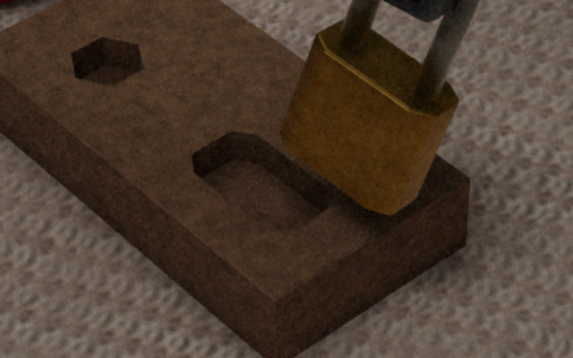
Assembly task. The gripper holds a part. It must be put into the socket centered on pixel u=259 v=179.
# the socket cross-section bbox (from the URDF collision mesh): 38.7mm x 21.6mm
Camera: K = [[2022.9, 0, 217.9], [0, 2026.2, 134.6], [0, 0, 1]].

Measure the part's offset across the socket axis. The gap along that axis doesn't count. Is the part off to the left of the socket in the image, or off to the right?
It's off to the right.

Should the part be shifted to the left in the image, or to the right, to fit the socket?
It should be shifted to the left.

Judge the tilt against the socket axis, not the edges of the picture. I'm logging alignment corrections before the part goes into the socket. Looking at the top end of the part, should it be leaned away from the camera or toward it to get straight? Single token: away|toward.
toward

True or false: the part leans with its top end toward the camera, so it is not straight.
False

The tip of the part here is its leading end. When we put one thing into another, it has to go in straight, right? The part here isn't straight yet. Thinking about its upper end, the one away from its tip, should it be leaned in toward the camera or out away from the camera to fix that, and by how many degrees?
In toward the camera, 3 degrees.

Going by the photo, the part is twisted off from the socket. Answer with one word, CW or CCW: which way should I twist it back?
CW

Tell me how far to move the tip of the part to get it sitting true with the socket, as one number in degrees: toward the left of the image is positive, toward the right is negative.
-17°

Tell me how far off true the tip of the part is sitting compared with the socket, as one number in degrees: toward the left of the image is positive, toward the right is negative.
17°

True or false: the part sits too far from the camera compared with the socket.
False
